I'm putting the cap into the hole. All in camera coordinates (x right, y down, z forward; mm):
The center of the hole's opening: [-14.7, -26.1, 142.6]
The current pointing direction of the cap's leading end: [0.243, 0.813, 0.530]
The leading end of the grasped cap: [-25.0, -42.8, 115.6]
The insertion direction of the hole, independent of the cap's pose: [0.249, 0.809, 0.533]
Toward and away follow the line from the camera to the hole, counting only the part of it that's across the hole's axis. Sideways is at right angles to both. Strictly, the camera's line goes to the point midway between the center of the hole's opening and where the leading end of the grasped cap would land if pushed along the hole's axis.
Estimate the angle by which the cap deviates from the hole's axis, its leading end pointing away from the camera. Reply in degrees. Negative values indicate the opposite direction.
0

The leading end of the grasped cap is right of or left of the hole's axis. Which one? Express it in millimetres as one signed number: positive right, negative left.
-5.7

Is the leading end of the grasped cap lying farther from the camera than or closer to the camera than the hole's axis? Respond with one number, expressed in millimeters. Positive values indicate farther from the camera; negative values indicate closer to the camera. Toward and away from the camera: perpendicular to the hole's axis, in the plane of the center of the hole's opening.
-12.4
